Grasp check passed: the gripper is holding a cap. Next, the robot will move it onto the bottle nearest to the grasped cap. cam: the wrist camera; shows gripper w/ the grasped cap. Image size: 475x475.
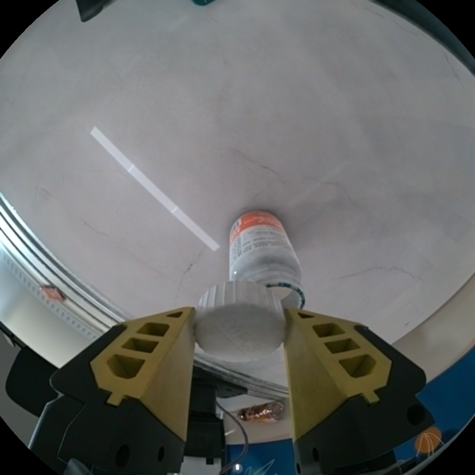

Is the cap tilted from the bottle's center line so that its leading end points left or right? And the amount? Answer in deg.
0 deg

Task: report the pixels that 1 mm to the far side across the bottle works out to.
1.2

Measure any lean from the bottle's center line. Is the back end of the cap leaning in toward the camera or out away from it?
toward

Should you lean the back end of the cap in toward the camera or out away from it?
away

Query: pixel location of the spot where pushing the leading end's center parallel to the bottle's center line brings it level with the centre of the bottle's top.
[239, 308]

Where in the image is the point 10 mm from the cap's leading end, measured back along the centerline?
[239, 329]

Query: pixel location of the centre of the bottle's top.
[272, 308]

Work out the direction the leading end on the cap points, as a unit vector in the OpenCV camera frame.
[-0.01, -0.36, 0.93]

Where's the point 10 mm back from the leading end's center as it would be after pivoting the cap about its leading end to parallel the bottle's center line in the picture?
[240, 331]

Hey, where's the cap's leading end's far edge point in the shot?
[244, 341]

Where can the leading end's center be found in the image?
[239, 314]

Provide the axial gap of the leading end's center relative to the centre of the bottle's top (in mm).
4.1

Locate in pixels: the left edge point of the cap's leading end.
[197, 318]

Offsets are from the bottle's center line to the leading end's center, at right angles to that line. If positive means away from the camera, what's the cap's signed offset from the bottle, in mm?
-3.5 mm

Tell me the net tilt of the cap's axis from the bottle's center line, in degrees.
9
